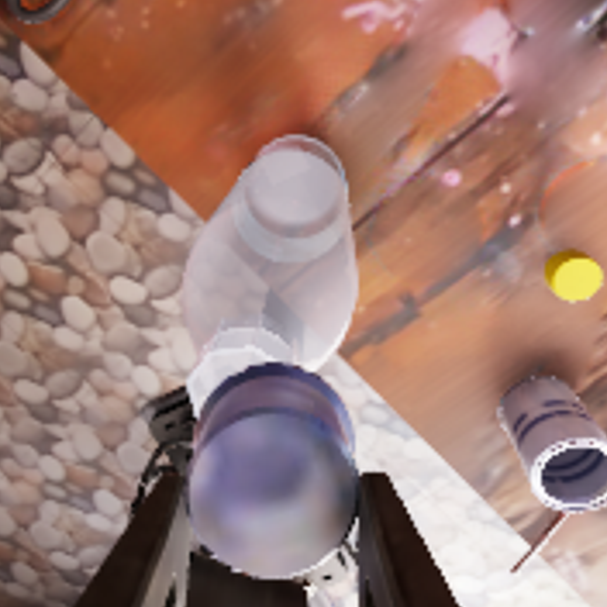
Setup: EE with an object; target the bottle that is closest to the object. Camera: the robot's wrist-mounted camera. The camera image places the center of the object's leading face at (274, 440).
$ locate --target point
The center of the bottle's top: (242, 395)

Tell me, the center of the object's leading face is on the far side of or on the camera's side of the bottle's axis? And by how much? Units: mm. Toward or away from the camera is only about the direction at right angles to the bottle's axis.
2.9 mm to the camera's side
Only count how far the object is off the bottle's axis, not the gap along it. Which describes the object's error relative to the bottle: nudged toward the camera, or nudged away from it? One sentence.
It's nudged toward the camera.
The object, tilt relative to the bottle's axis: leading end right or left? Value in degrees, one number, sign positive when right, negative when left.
-2
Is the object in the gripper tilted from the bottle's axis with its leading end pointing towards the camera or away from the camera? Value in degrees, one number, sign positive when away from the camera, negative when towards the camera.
+16
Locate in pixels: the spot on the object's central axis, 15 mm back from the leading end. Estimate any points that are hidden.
(272, 480)
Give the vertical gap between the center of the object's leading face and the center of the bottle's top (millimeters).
16.3
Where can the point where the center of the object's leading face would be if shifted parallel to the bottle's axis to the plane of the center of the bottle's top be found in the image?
(281, 392)
